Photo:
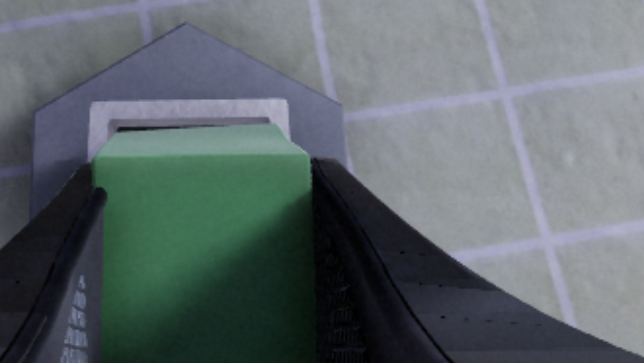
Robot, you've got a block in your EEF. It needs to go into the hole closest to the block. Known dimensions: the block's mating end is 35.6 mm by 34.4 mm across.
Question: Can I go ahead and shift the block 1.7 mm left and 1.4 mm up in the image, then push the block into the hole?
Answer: Not yet. Tilt the block's back end 12° up in the image, pivoting on its leading end. Then make that move, and push it straight in.
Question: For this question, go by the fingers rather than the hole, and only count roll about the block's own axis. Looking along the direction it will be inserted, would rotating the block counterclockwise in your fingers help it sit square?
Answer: No
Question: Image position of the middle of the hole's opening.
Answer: x=190, y=201
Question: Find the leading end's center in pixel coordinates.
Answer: x=199, y=209
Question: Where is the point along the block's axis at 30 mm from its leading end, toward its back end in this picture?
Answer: x=203, y=256
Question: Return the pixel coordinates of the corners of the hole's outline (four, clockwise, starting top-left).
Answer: x=104, y=119, x=271, y=115, x=281, y=288, x=103, y=292
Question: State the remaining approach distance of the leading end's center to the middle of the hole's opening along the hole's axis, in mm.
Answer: Unclear from nearly end-on: probably 0 to 9 mm. A side view would settle it.
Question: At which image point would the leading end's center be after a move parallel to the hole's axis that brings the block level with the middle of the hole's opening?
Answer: x=198, y=208
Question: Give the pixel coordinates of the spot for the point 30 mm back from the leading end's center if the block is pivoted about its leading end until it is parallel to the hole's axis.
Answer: x=205, y=217
